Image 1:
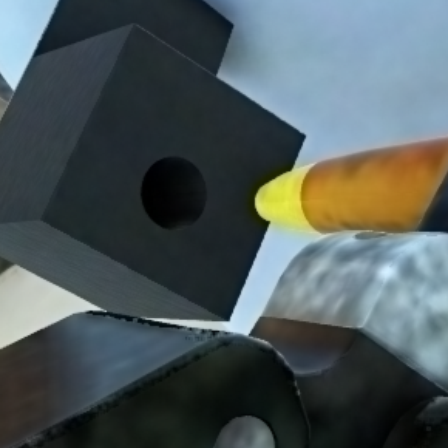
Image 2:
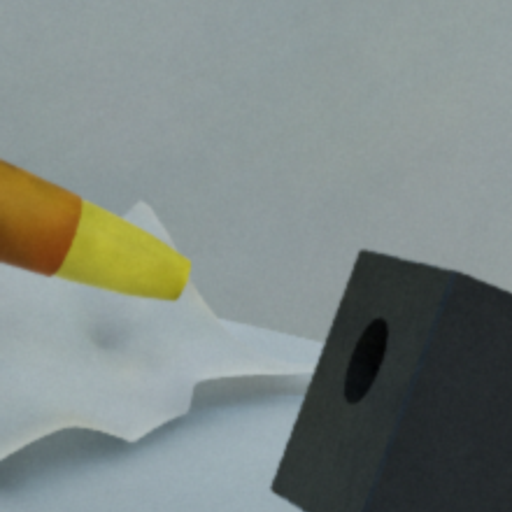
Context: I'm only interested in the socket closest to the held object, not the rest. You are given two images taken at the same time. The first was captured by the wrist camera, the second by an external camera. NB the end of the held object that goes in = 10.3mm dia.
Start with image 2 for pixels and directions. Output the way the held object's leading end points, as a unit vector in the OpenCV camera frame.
[0.84, 0.32, 0.43]
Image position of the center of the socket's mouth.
[365, 360]
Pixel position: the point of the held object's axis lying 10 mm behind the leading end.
[104, 251]
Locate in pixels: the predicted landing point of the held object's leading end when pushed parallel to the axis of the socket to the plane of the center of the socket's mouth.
[361, 348]
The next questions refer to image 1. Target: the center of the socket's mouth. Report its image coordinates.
[174, 193]
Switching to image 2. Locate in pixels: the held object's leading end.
[185, 282]
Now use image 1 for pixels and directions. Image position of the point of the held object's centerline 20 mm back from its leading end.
[355, 195]
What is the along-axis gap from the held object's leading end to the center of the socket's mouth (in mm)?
23.1
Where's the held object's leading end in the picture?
[269, 202]
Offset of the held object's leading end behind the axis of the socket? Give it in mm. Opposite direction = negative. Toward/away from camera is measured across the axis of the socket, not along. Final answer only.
1.9
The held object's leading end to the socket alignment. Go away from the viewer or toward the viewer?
toward
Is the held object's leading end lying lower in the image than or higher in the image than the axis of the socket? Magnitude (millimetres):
2.7 mm lower
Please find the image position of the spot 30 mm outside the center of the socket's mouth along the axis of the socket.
[283, 181]
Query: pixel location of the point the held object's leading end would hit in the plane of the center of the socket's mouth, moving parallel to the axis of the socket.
[187, 209]
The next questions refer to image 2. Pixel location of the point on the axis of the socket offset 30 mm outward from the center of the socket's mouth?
[132, 273]
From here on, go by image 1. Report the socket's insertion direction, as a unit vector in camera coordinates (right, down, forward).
[-0.59, 0.06, 0.81]
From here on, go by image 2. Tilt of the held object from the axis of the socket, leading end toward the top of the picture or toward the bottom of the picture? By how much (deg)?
0°
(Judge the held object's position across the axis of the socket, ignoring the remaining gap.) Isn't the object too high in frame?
Yes
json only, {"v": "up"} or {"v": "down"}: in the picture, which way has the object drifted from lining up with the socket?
{"v": "up"}
